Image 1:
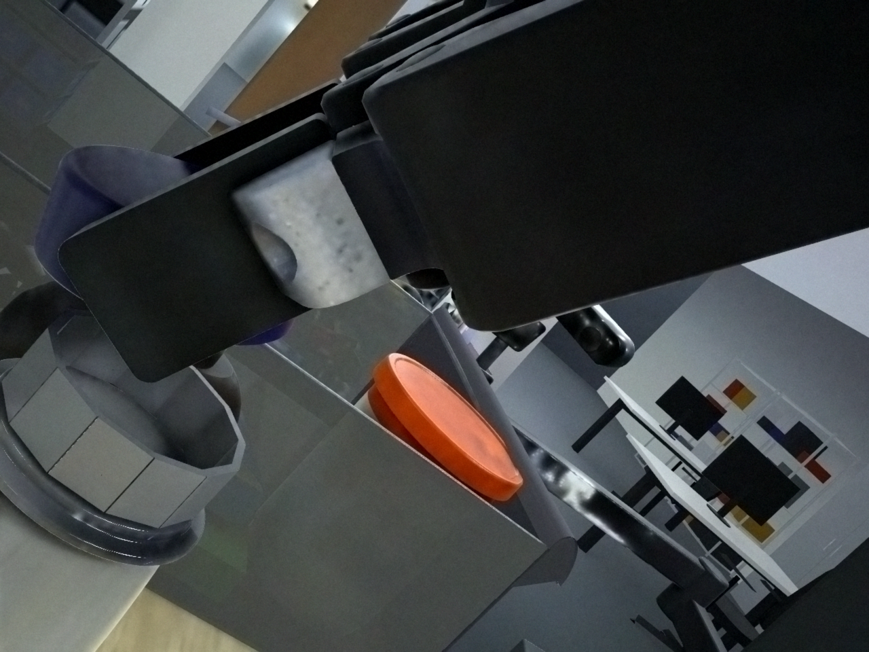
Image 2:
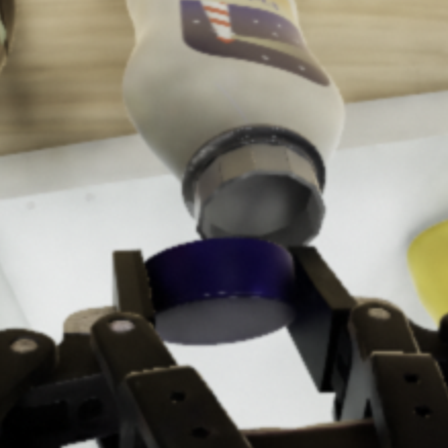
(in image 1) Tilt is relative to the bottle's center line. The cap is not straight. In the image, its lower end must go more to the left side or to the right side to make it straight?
left
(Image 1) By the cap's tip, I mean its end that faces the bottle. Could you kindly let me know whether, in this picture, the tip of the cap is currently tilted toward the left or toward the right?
The tip is tilted toward the right.
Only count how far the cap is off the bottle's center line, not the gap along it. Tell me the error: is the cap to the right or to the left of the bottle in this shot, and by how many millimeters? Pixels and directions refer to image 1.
To the left, 8.8 millimeters
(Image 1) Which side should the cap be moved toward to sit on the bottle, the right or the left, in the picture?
right
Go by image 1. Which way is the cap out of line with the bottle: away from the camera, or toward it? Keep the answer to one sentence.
It is out of line away from the camera.
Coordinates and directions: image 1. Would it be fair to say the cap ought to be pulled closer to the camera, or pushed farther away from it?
pulled
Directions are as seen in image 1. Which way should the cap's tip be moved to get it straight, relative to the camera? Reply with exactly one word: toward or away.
toward
